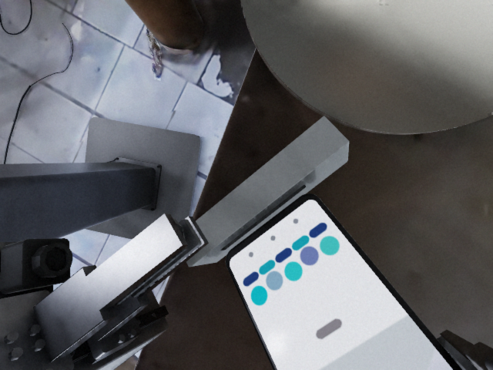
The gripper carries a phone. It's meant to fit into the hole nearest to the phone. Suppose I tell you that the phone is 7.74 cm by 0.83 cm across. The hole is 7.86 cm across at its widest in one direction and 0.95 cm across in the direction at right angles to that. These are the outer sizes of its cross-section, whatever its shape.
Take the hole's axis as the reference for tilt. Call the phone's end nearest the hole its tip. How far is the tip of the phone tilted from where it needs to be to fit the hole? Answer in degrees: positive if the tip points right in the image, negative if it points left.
+3°
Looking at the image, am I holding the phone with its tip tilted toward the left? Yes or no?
No
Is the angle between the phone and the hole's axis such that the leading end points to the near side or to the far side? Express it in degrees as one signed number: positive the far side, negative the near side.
13
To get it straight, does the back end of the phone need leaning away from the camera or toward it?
Away from the camera
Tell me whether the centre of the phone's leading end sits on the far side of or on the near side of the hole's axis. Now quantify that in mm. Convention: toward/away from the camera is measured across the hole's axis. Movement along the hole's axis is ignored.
Unclear from this view: probably between 20 mm to the near side and 6 mm to the near side. I'd look again from closer, or from another side.
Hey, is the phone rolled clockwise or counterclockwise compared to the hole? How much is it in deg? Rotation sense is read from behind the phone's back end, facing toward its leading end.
0°
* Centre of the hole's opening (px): (262, 218)
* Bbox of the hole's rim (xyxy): [220, 184, 305, 250]
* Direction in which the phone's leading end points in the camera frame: [-0.44, -0.69, 0.57]
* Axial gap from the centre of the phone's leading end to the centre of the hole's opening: 7 mm
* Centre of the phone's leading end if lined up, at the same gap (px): (268, 227)
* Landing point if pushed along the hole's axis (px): (260, 215)
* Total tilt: 13°
